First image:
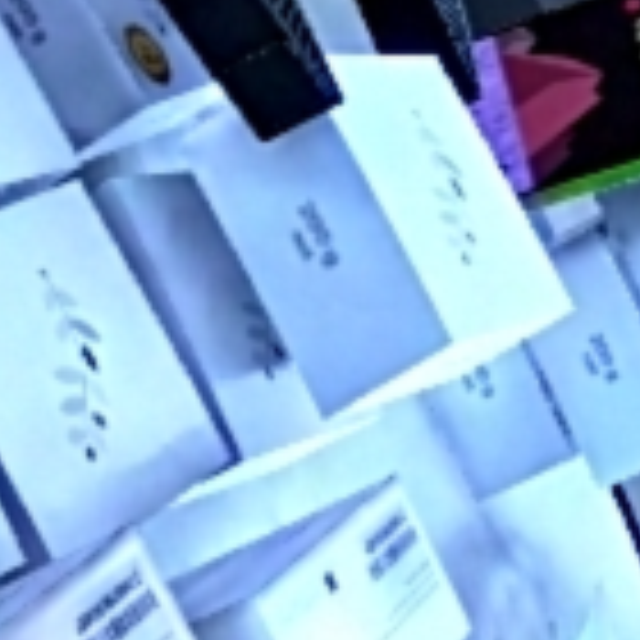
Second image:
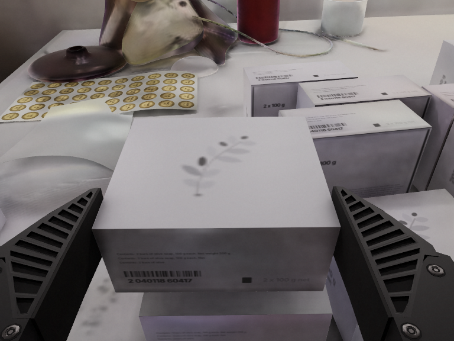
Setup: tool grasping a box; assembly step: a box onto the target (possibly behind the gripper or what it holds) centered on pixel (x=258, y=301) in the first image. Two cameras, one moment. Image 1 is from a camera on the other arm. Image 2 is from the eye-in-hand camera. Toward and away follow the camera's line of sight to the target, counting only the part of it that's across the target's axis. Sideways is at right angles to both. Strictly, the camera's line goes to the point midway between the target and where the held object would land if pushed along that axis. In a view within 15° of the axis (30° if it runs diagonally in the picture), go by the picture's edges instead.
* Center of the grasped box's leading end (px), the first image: (327, 265)
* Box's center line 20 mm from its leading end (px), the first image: (377, 232)
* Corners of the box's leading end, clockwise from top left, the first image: (175, 142), (327, 131), (458, 377), (323, 422)
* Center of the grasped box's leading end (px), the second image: (220, 225)
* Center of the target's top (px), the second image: (234, 250)
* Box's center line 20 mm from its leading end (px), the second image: (219, 200)
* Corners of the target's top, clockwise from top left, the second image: (162, 204), (304, 202), (333, 314), (137, 317)
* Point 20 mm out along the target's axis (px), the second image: (233, 227)
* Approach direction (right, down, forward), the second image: [0.03, 0.81, 0.59]
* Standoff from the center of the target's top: 22.7 mm
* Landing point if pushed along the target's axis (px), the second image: (221, 251)
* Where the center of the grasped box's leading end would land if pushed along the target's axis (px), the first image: (269, 297)

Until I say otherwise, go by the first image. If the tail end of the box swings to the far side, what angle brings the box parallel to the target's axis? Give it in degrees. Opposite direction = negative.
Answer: 0

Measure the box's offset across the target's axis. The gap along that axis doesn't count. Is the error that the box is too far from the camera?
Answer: Yes

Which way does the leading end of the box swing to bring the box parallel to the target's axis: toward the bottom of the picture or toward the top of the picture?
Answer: Up
